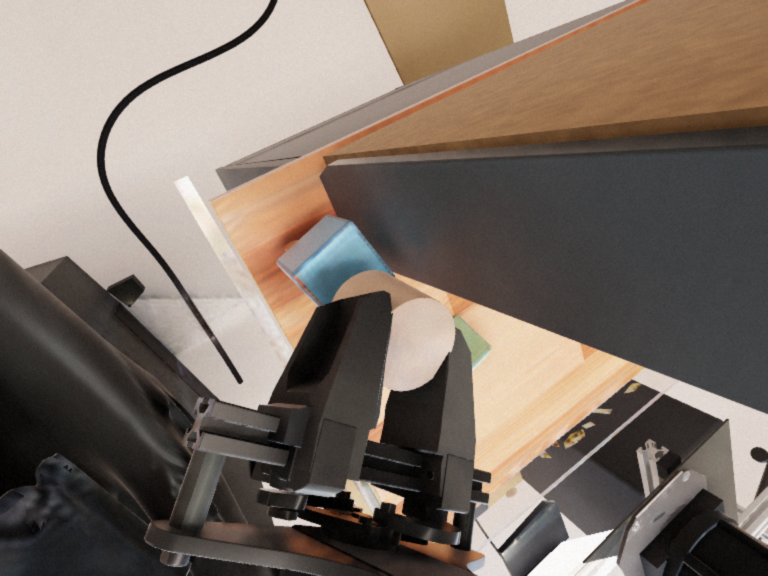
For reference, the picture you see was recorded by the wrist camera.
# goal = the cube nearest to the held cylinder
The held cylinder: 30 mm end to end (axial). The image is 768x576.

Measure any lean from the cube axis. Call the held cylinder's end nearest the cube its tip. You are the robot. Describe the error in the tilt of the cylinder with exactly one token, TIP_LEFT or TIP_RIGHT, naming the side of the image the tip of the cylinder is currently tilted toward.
TIP_LEFT

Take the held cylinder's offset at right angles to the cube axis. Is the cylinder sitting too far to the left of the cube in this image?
No

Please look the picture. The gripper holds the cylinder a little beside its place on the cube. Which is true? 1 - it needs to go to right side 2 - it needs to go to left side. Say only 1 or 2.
2

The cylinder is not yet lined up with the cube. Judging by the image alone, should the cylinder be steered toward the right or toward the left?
Toward the left

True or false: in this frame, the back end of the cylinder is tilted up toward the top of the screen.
False

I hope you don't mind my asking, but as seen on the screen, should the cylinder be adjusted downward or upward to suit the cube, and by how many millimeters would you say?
Upward, 8.6 mm

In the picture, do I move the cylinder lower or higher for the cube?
Move it higher in the picture.
